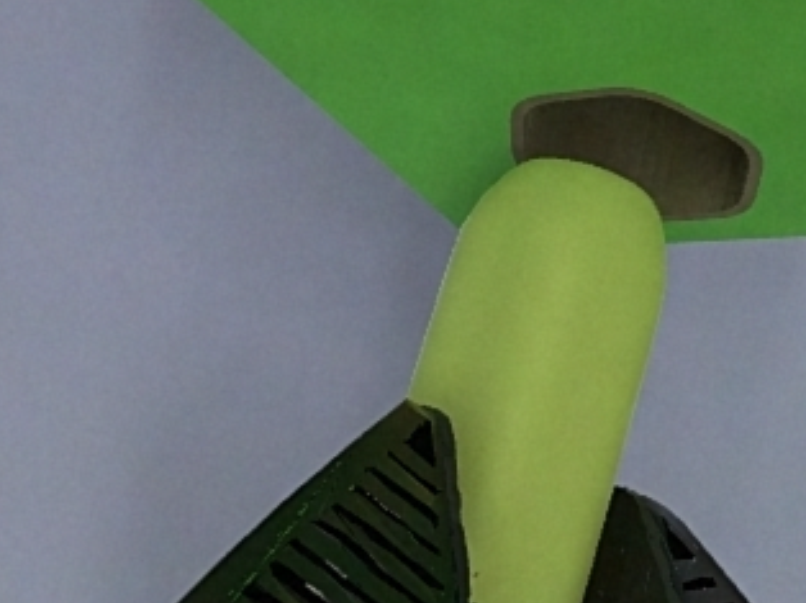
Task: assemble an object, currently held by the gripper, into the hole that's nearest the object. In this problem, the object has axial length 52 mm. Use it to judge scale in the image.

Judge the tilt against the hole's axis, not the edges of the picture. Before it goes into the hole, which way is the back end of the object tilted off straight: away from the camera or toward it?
The back end is tilted 6° away from the camera.
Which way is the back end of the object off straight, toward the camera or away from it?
Away from the camera, by 6°.
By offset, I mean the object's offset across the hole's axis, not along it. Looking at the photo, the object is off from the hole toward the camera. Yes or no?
Yes
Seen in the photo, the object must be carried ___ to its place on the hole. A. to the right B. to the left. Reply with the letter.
A
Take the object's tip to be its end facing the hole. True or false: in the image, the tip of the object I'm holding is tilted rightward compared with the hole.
True
